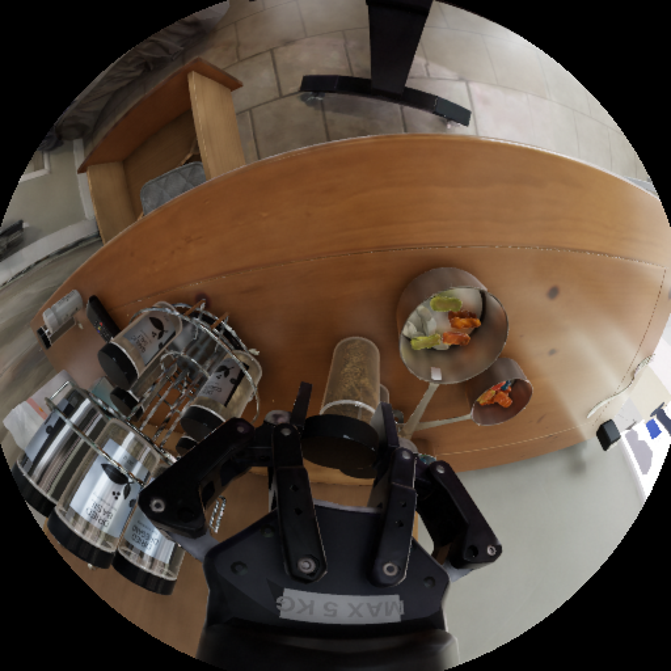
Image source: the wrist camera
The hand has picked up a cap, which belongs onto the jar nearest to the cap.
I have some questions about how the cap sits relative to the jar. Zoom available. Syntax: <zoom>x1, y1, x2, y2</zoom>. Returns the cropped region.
<zoom>250, 270, 440, 460</zoom>
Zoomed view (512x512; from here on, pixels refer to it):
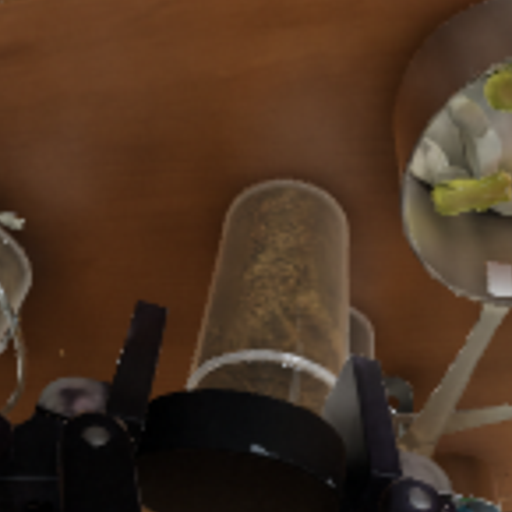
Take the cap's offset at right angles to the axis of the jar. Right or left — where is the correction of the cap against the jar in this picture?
Right
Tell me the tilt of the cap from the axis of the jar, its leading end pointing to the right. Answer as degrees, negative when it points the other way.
1
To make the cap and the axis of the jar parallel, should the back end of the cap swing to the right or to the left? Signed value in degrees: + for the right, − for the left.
1
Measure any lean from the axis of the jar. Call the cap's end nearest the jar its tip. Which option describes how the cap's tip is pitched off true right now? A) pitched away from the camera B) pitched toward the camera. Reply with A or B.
B
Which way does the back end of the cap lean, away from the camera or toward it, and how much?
Away from the camera, 4 degrees.
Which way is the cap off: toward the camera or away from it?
Toward the camera, 25 mm.
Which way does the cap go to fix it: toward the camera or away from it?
Away from the camera, 25 mm.
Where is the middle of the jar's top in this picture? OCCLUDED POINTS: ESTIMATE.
(265, 409)
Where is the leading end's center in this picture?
(237, 446)
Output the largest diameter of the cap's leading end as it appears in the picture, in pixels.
216
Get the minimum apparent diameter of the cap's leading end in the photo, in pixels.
99
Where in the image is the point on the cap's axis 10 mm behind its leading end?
(230, 488)
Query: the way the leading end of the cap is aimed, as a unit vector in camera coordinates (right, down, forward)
[0.15, -0.61, 0.77]
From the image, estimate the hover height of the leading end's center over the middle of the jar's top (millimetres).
28
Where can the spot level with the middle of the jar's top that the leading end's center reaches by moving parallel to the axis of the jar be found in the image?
(252, 346)
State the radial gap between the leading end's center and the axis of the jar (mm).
26
